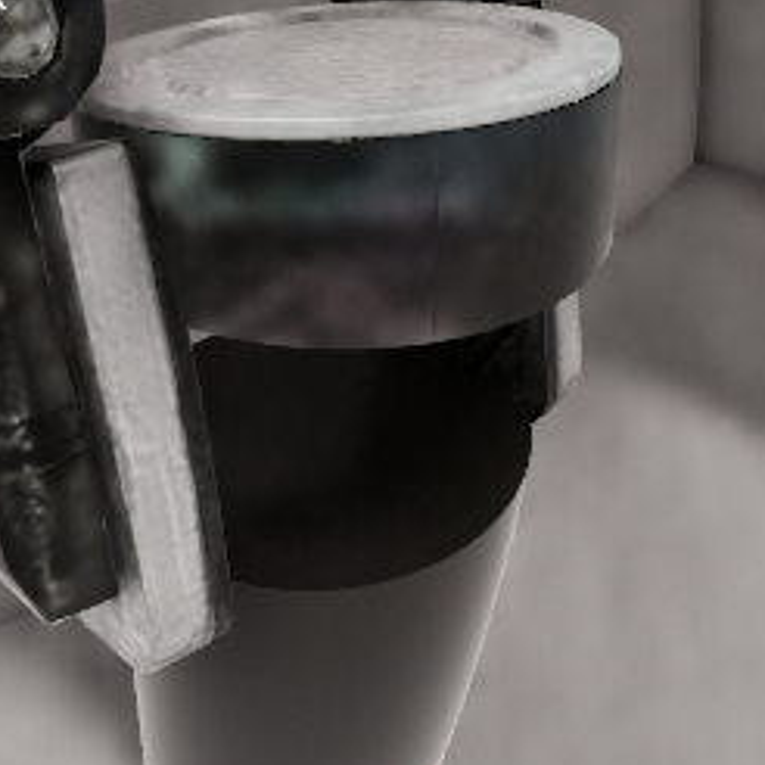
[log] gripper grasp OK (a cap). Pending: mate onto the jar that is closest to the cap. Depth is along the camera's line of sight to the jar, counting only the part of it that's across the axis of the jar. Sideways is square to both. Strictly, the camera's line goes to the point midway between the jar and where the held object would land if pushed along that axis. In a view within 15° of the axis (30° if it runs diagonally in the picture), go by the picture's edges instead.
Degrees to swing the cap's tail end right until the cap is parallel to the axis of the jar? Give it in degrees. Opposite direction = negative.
-1
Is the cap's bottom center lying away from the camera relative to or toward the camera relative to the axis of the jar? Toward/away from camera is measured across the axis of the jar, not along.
Toward
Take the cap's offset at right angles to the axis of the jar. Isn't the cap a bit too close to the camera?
Yes
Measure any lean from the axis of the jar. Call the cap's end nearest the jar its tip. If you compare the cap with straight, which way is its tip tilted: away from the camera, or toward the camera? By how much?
Toward the camera, 4 degrees
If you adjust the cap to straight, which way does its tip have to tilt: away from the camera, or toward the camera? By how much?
Away from the camera, 4 degrees
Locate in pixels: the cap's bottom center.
(348, 212)
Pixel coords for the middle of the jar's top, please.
(319, 424)
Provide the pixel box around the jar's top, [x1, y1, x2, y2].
[106, 312, 529, 588]
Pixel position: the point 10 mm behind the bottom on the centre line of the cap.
(343, 81)
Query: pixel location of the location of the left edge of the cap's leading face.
(92, 219)
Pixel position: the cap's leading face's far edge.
(340, 135)
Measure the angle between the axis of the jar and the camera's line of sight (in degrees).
51°
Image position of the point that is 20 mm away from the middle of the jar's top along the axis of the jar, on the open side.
(317, 230)
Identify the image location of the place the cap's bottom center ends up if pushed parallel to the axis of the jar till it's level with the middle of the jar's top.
(345, 453)
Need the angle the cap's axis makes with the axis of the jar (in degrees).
4°
